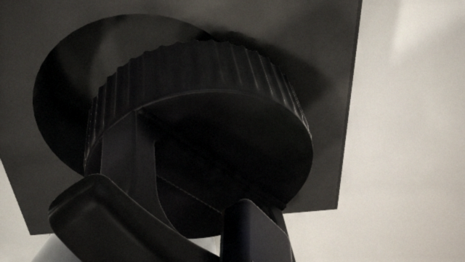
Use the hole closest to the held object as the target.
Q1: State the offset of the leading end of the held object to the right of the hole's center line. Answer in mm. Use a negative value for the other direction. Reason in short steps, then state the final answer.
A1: Leading end at (194, 123), hole at (145, 114)
Gap along the axis ≈ 5.9 mm
Pushed straight in, it lands at (194, 112)
Its miss has a component of 48.6 px to the right
Scale that way ≈ 3.0 px/mm
Offset = 48.6 / 3.0 = 16.2 mm
So: +16.2
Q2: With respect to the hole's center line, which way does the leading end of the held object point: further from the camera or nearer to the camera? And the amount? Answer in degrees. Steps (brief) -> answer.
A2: If it were straight, the held object would be seen about 37° from end-on
It's seen about 46° from end-on
Its back end leans 46 - 37 = 9° further from the camera, so its leading end points nearer to the camera
So: Nearer, 9°
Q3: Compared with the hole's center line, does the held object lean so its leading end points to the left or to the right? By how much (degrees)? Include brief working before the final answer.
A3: Leading end at (194, 123)
30 mm back along its center line: (205, 196)
If it were straight, that would be at (197, 186)
The difference has a component of 8.5 px to the right
At about 3.48 px/mm, that's 8.5 / 3.48 = 2.4 mm
Its back end leans asin(2.4 / 30) = 5° that way, so its leading end points to the left
So: Left, 5°
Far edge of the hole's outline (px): (147, 192)
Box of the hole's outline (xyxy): [32, 14, 253, 192]
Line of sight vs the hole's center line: 36°
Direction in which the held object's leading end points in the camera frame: [-0.15, -0.72, 0.68]
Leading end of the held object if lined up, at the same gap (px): (145, 124)
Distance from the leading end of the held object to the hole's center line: 16.2 mm
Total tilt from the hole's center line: 10°
